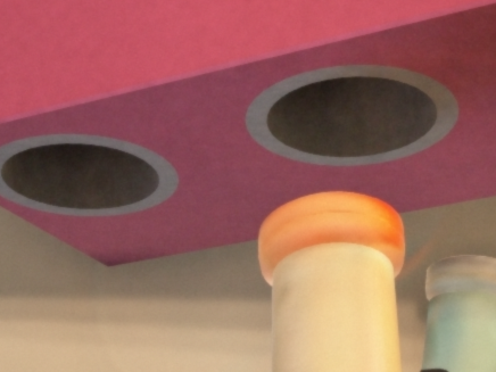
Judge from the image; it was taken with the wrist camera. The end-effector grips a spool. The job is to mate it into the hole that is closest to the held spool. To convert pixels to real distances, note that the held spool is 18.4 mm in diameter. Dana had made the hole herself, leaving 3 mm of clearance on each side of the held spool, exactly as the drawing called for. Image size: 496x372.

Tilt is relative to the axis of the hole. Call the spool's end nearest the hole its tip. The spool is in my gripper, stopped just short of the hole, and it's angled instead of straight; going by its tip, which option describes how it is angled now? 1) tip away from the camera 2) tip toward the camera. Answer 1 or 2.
1

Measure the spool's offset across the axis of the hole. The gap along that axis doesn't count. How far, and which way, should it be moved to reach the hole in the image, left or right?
3.3 mm right

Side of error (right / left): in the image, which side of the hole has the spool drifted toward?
Left

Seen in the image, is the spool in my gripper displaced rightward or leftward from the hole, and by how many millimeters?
Leftward, 3.3 mm

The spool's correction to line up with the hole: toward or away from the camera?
Away

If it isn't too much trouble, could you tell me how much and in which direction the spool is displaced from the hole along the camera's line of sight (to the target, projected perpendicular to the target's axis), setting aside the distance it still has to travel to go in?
6.3 mm toward the camera

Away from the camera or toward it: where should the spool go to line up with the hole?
Away from it
